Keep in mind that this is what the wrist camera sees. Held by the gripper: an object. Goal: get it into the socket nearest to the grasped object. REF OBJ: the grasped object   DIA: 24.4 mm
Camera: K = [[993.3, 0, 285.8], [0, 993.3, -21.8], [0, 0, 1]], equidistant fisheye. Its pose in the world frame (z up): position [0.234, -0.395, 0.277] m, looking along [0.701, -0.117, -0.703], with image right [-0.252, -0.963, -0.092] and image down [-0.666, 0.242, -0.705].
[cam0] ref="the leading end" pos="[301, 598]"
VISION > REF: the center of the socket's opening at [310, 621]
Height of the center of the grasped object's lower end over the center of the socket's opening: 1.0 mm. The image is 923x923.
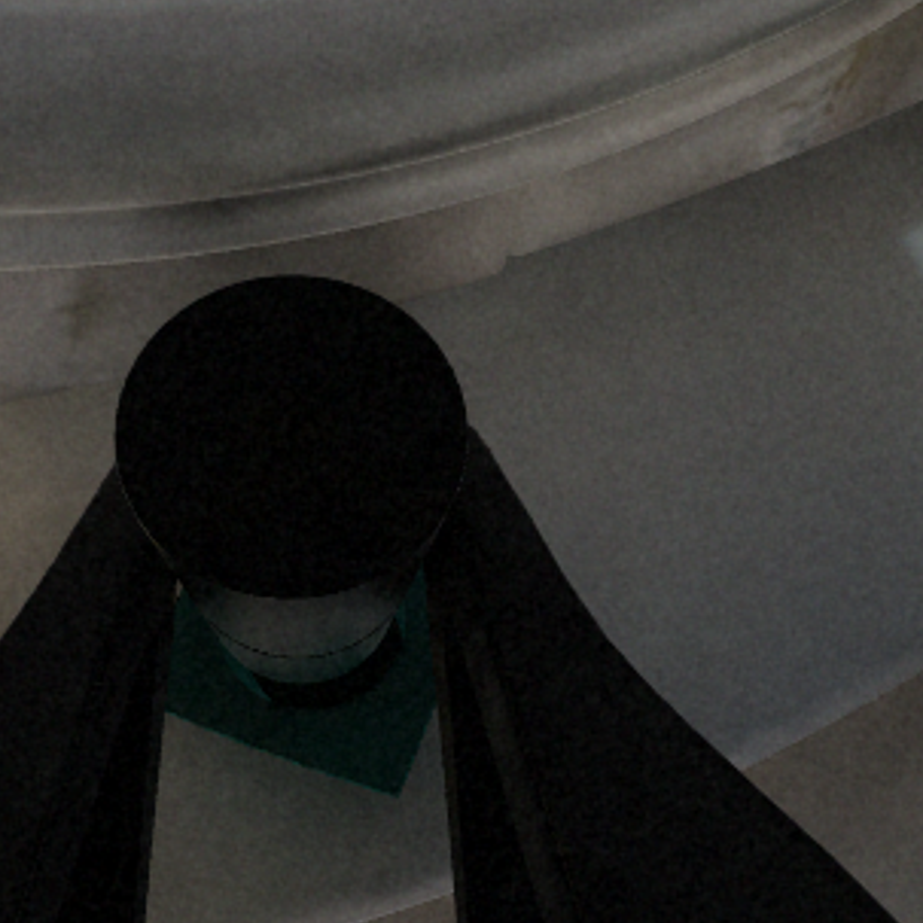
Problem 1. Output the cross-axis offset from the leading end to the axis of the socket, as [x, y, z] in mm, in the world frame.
[-3.4, -0.3, 0.0]
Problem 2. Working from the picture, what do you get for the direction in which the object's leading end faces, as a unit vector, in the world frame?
[0.02, 0.07, -1.00]
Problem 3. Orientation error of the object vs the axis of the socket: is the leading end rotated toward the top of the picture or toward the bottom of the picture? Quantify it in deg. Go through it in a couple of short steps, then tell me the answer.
Leading end at [301, 598]
50 mm back along its center line: [295, 511]
If it were straight, that would be at [257, 512]
The difference has a component of 0.8 px toward the top of the picture
At about 10.36 px/mm, that's 0.8 / 10.36 = 0.1 mm
Its tail end leans asin(0.1 / 50) = 0° that way
Answer: 0 degrees
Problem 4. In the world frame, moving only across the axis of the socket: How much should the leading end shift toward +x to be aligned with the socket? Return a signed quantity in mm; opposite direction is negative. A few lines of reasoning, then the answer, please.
Move to the right ≈ 1.2 mm, along [-0.25, -0.97, 0.00]
Move toward the bottom of the picture ≈ 3.2 mm, along [-0.97, 0.25, 0.00]
x: 1.2 × -0.25 + 3.2 × -0.97 = -3.4 mm
Answer: -3.4
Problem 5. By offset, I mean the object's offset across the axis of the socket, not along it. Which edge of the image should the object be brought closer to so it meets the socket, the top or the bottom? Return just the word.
bottom
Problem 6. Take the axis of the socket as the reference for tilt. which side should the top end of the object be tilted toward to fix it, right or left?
left
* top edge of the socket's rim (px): [310, 535]
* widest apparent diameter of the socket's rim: 187 px
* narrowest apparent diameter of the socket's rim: 172 px
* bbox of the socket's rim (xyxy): [217, 535, 405, 709]
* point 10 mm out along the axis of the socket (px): [305, 611]
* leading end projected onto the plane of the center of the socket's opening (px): [301, 599]
